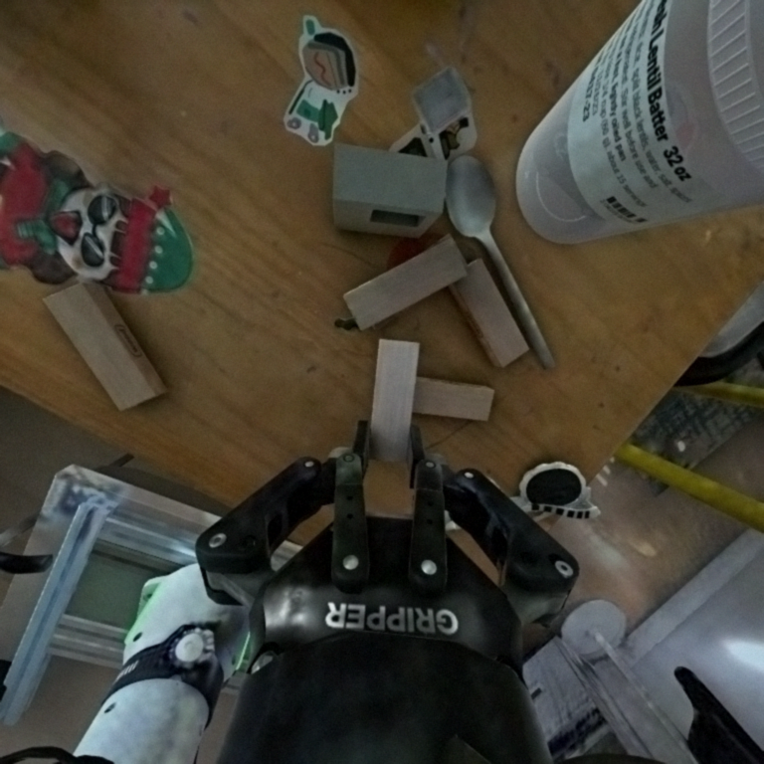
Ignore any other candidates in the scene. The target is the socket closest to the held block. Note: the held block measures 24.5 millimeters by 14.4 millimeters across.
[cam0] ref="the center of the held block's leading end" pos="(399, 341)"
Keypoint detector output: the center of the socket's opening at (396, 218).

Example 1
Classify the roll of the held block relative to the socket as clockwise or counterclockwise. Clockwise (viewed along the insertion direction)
Counterclockwise
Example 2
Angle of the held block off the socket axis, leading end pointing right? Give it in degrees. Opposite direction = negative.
1.5
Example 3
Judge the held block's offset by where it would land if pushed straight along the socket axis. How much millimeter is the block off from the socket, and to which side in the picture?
7.3 mm to the right
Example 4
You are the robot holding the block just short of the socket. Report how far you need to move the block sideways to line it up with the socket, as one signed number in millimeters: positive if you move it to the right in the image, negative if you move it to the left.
-7.3 mm
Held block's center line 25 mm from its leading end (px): (395, 380)
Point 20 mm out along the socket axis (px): (393, 255)
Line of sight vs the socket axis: 72.2°
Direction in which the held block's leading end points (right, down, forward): [0.10, -0.99, -0.12]
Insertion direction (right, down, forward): [0.07, -0.98, -0.19]
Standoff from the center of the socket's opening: 69.7 mm
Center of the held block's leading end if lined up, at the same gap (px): (387, 340)
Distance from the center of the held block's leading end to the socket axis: 7.3 mm
